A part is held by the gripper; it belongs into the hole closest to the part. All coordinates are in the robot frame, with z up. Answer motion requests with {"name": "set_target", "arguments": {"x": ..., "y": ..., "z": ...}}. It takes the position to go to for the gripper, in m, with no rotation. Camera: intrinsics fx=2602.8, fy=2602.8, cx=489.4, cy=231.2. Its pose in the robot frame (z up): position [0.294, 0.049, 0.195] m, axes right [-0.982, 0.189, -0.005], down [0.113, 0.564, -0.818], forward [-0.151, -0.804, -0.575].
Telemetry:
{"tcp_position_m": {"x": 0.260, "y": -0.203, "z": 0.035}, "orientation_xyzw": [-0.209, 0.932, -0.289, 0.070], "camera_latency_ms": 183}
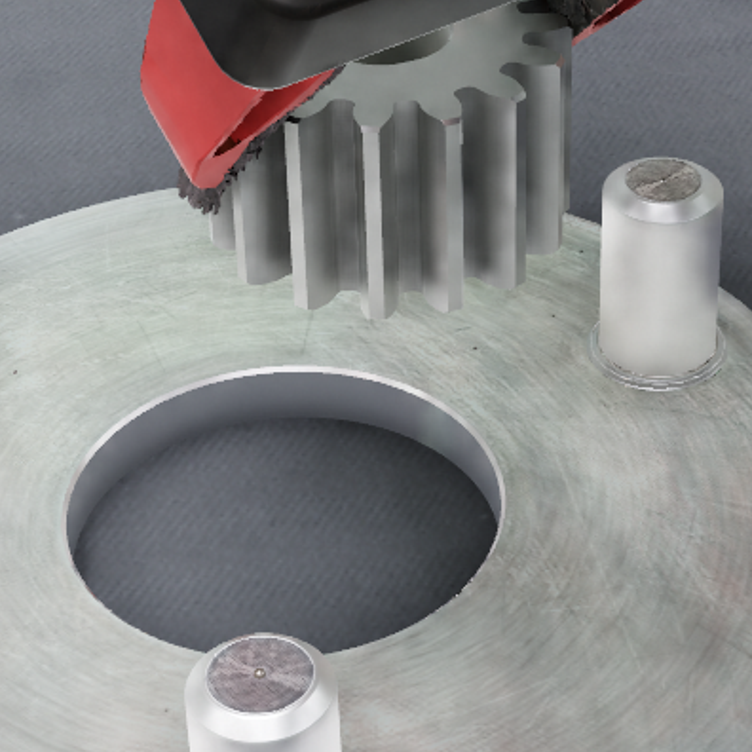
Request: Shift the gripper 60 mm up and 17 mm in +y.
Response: {"name": "set_target", "arguments": {"x": 0.260, "y": -0.186, "z": 0.095}}

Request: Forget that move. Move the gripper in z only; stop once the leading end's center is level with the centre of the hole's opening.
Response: {"name": "set_target", "arguments": {"x": 0.260, "y": -0.203, "z": 0.009}}
